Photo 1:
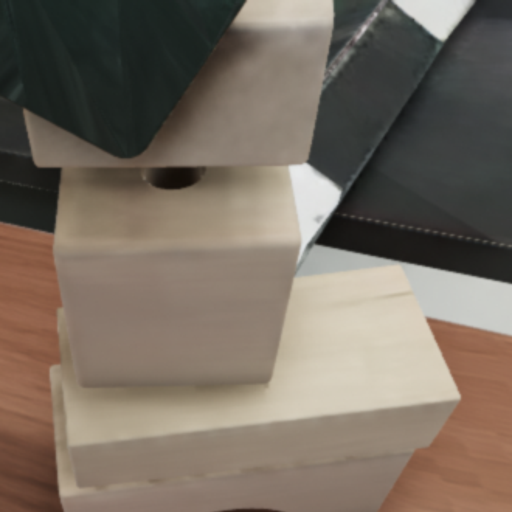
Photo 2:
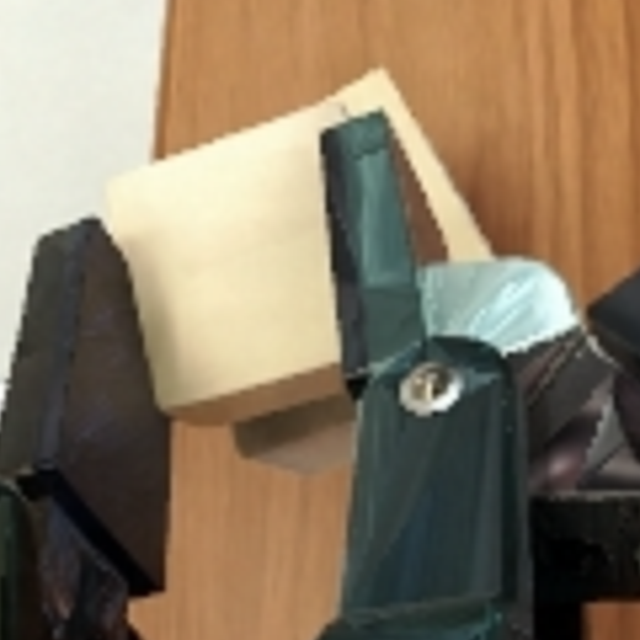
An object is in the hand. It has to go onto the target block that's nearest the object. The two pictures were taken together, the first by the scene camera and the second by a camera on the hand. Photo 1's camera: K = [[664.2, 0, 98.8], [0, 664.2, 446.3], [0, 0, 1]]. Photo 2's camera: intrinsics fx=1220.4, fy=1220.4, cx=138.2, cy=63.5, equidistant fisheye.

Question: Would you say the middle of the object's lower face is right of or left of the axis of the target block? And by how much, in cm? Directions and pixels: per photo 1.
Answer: right, 0.02 cm

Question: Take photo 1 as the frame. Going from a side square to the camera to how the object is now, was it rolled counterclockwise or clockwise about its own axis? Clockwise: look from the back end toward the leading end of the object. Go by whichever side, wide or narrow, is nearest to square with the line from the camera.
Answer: clockwise

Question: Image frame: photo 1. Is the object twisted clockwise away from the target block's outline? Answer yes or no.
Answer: Yes

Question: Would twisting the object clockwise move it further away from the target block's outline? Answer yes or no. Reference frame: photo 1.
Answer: Yes

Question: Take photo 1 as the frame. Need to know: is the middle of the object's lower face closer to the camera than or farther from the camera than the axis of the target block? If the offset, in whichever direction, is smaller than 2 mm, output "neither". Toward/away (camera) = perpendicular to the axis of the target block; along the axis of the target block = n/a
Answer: neither
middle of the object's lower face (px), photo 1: (175, 88)
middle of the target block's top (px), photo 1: (173, 168)
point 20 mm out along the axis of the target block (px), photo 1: (174, 4)
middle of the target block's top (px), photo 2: (308, 309)
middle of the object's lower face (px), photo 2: (284, 286)
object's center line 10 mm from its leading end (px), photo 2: (257, 265)
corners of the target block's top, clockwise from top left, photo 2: (175, 247), (376, 160), (456, 377), (236, 460)
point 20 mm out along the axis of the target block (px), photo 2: (256, 270)
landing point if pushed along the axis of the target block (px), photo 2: (312, 307)
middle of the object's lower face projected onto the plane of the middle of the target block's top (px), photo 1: (174, 170)
